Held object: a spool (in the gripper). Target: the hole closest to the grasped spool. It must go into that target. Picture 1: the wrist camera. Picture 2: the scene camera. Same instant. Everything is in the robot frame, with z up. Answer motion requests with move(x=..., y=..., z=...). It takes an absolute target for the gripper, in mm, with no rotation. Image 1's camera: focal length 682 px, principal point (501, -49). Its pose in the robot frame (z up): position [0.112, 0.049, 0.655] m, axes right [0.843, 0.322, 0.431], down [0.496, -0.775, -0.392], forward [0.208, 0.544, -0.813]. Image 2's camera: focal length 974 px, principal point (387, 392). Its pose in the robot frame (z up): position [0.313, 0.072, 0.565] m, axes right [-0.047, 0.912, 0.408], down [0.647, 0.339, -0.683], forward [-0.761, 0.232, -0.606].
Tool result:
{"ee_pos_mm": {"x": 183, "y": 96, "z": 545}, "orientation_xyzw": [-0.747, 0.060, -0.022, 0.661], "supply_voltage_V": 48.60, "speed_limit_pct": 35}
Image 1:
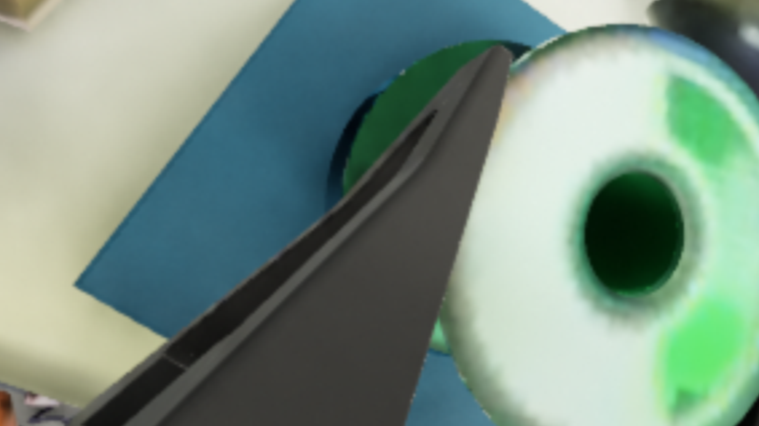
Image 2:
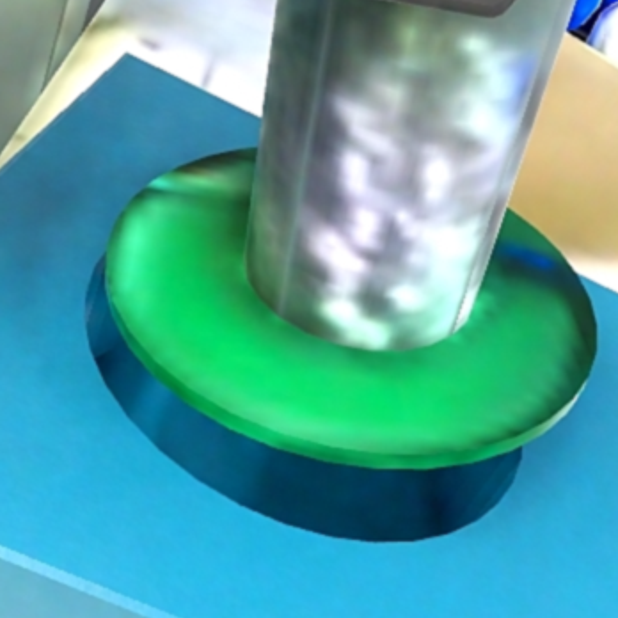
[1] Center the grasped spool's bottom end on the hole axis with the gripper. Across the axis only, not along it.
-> move(x=182, y=96, z=545)
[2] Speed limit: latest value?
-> 35%
